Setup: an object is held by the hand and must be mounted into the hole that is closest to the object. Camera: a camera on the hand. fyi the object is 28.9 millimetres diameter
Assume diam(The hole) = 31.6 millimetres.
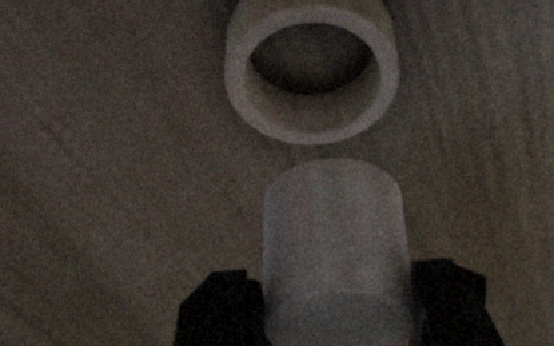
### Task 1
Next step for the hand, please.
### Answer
Tilt the object's rear end 5° closer to the camera, pivoting on its leading end. Move the object 2.9 mm left and 3.2 mm closer to the camera. Then slide it straight in.
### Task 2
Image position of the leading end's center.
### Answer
(332, 202)
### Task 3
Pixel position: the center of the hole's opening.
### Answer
(312, 82)
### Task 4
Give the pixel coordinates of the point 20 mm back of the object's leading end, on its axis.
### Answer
(337, 284)
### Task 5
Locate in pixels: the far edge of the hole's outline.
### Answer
(315, 133)
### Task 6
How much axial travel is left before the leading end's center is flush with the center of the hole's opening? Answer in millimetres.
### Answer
35.2 mm
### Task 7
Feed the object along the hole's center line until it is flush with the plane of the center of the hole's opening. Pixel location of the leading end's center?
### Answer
(325, 92)
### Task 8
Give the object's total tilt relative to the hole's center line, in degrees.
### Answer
5
